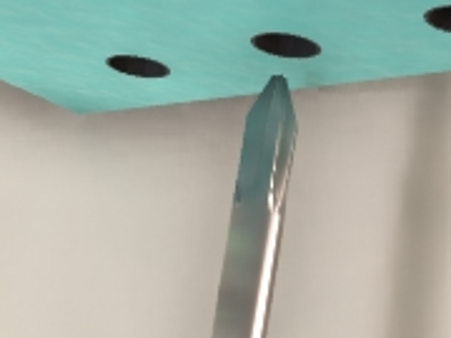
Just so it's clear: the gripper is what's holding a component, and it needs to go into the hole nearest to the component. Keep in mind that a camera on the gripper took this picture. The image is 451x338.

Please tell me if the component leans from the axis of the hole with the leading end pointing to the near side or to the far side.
Far side

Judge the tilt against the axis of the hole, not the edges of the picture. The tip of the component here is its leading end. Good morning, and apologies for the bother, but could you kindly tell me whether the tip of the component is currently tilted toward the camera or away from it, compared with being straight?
Away

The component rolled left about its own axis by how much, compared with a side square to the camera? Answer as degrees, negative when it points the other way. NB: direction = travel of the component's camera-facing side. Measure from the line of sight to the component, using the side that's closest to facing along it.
30.1

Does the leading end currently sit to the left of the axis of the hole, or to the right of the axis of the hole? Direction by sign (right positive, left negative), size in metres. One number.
0.000
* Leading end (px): x=279, y=76
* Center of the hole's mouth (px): x=285, y=45
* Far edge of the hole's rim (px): x=284, y=56
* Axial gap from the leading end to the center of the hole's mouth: 0.003 m
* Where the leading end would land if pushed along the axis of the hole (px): x=283, y=51
